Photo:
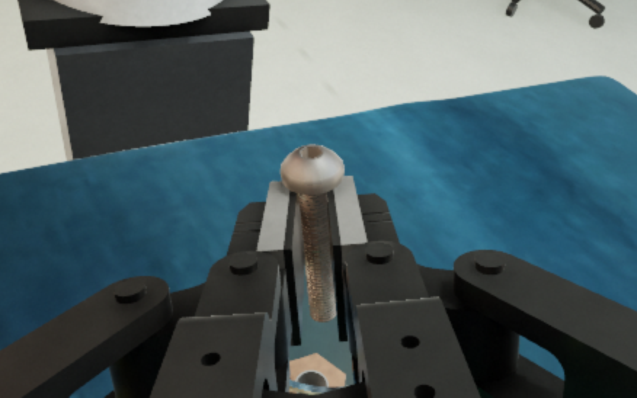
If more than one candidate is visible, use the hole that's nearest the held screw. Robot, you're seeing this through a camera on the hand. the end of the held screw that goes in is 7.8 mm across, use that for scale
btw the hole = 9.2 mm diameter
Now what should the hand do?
Tilt the held screw's back end 11° right and 3° toward the camera, pivoting on its lower end. Shift the held screw 1 mm right and 5 mm toward the camera. Then push it straight in.
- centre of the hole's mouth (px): (311, 385)
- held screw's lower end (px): (323, 313)
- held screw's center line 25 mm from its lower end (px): (318, 248)
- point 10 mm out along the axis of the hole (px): (315, 367)
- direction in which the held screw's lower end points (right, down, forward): [0.03, 0.82, 0.58]
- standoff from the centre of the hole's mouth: 30 mm
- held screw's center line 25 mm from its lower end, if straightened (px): (336, 254)
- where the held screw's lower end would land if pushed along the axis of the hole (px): (311, 371)
